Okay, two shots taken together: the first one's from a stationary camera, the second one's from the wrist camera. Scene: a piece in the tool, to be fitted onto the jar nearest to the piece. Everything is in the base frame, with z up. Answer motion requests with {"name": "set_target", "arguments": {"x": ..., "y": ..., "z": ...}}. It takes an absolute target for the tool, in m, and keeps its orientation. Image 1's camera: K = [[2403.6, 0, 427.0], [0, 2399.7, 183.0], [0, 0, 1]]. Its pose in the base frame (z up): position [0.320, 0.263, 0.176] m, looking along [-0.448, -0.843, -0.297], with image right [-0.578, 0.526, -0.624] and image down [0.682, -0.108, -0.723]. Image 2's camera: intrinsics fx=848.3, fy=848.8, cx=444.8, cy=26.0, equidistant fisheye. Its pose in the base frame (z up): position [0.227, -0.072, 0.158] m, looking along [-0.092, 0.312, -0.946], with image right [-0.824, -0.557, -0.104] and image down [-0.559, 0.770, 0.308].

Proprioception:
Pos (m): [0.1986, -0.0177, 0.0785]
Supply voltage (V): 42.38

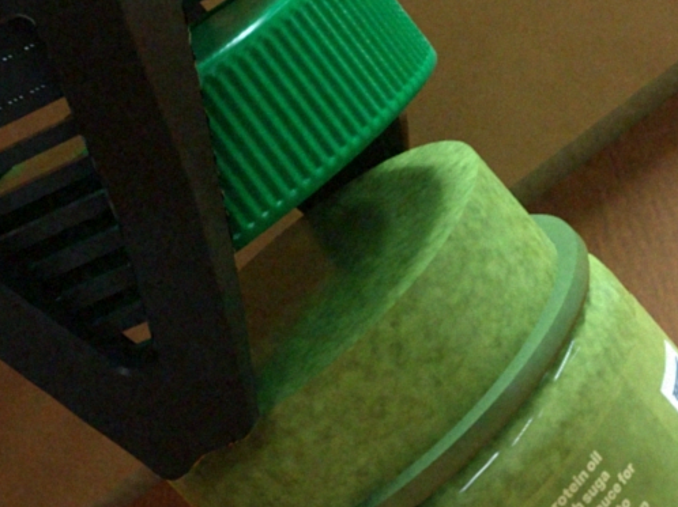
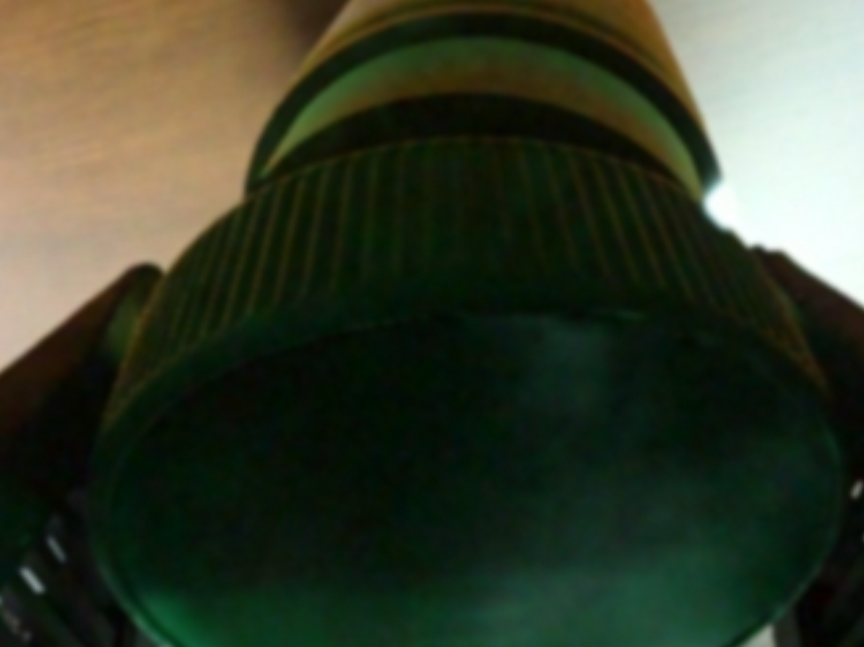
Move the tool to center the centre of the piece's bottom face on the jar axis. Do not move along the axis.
{"name": "set_target", "arguments": {"x": 0.1992, "y": -0.0182, "z": 0.0785}}

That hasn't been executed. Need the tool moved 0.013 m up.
{"name": "set_target", "arguments": {"x": 0.1986, "y": -0.0177, "z": 0.0915}}
